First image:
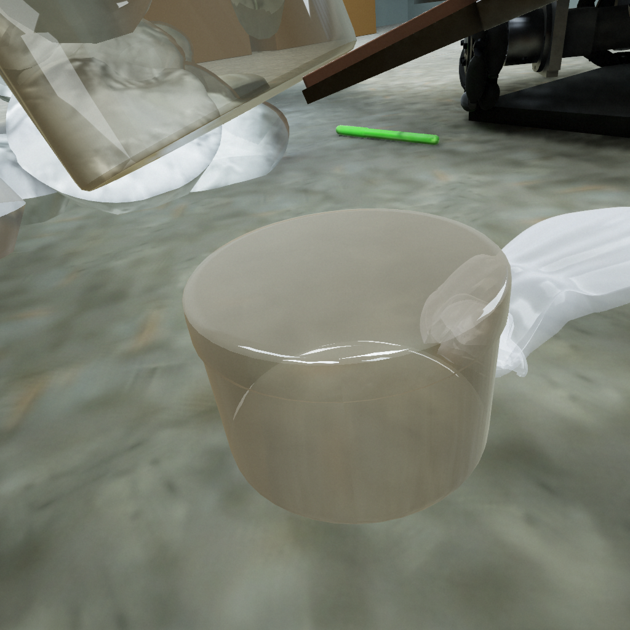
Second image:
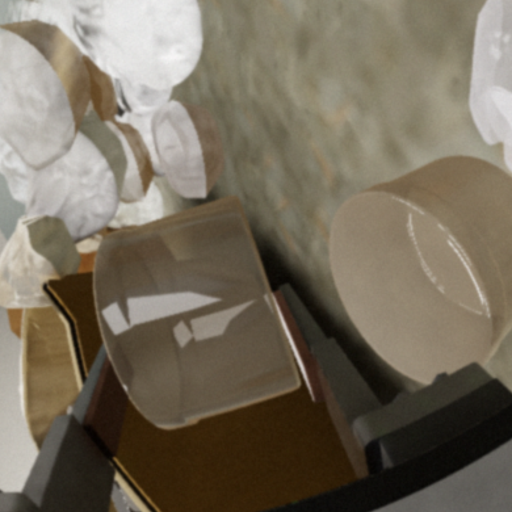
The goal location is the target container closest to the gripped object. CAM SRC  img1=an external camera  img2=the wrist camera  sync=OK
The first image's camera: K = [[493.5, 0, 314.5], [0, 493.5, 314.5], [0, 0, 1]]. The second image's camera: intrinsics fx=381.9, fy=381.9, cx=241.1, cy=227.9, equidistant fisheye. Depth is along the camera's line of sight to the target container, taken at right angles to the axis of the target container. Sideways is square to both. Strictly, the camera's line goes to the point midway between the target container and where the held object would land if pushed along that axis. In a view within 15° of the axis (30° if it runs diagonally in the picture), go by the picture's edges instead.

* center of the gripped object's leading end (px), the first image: (221, 121)
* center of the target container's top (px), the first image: (341, 263)
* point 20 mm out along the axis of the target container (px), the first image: (334, 198)
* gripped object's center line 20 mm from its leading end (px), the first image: (185, 54)
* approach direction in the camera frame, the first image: [0.11, 0.85, 0.52]
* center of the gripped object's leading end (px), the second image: (269, 290)
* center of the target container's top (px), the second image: (396, 297)
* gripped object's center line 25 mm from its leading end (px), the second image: (216, 307)
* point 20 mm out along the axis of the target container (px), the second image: (363, 321)
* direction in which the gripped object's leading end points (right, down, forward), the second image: [0.95, -0.32, -0.01]
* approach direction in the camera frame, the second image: [0.86, -0.39, 0.34]
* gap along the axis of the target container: 39.1 mm
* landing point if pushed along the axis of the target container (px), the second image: (336, 254)
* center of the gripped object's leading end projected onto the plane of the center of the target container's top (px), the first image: (245, 242)
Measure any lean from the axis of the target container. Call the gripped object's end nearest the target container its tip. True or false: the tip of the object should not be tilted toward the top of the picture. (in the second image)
False
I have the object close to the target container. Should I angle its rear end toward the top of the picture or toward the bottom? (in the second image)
Bottom
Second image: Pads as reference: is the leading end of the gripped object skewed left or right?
right
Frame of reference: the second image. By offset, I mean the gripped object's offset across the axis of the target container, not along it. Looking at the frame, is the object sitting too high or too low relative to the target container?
Too high
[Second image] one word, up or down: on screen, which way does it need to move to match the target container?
down
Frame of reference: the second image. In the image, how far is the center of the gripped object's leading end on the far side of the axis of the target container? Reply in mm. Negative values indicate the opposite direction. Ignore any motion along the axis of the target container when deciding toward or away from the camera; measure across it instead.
24.2
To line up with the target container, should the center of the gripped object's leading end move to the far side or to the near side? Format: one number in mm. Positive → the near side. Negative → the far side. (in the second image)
24.2
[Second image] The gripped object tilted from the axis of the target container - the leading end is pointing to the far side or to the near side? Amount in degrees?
18° to the near side
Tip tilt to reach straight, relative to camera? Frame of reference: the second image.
18° away from the camera.
